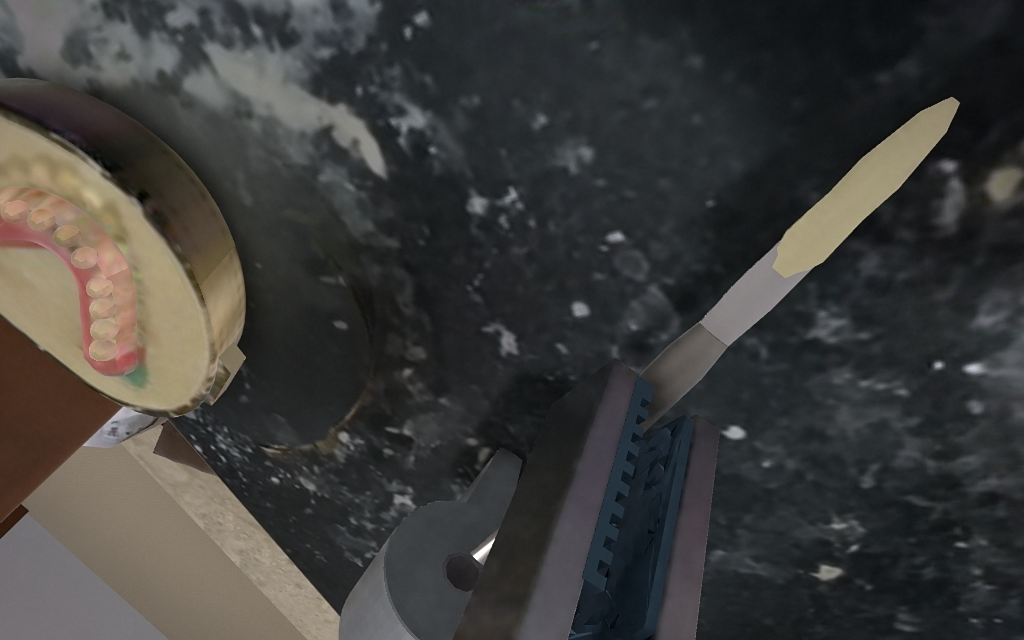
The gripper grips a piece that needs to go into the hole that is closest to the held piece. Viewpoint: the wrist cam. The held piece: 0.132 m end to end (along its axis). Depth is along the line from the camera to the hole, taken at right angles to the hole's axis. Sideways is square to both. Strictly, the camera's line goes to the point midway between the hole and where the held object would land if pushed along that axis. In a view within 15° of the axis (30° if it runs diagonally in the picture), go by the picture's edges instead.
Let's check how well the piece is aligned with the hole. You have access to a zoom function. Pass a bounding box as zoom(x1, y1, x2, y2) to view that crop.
zoom(380, 500, 520, 640)
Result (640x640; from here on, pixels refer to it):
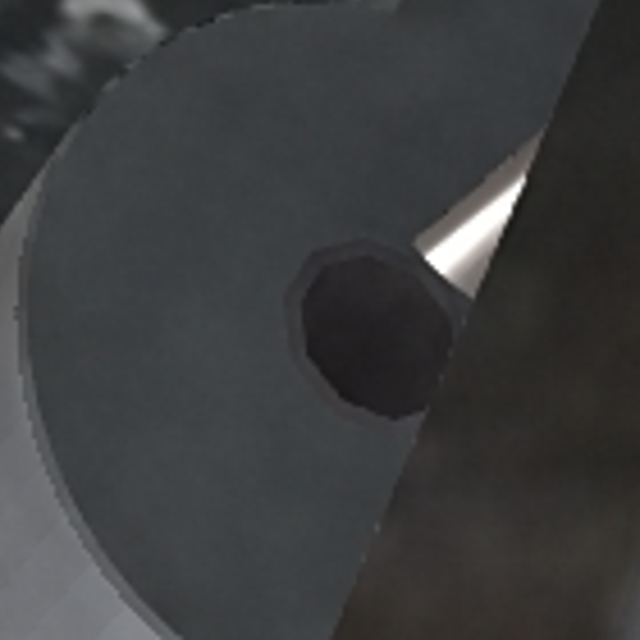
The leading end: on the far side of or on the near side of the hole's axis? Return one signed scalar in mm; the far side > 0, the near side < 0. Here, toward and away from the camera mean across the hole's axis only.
-9
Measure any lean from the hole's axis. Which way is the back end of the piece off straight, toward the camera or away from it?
Away from the camera, by 12°.
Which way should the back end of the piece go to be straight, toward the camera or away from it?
Toward the camera, by 12°.
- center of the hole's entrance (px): (379, 336)
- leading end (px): (455, 275)
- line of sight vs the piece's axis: 47 degrees
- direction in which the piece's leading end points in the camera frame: [-0.57, 0.70, 0.43]
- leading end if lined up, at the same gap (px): (538, 162)
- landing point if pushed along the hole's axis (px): (296, 447)
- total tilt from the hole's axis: 13 degrees
